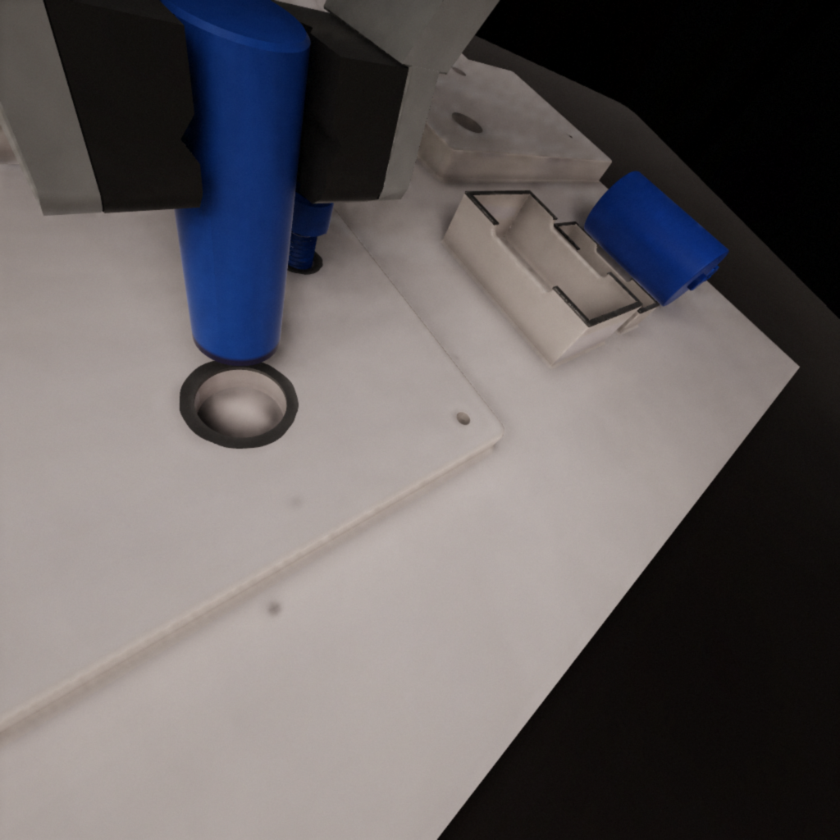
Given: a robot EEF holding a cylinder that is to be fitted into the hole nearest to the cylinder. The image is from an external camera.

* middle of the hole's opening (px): x=242, y=400
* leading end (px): x=237, y=336
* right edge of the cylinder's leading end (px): x=280, y=340
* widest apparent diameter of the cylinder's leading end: 88 px
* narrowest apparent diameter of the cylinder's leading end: 59 px
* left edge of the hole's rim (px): x=193, y=398
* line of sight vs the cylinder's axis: 43°
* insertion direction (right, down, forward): [-0.36, 0.52, 0.77]
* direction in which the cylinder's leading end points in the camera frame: [-0.34, 0.53, 0.78]
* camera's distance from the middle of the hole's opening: 8.9 cm
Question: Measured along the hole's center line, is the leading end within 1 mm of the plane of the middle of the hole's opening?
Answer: no
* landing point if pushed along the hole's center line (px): x=237, y=361
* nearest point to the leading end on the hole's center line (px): x=243, y=377
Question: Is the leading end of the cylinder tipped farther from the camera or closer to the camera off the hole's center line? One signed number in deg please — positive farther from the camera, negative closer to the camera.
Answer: -1
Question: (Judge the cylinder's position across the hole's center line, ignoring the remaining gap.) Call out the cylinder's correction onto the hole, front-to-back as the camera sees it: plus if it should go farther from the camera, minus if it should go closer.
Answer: -10.0 mm
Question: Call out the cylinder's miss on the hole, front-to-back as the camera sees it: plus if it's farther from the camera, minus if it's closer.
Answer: +10.0 mm
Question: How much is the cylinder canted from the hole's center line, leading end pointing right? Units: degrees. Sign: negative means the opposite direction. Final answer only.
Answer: 1
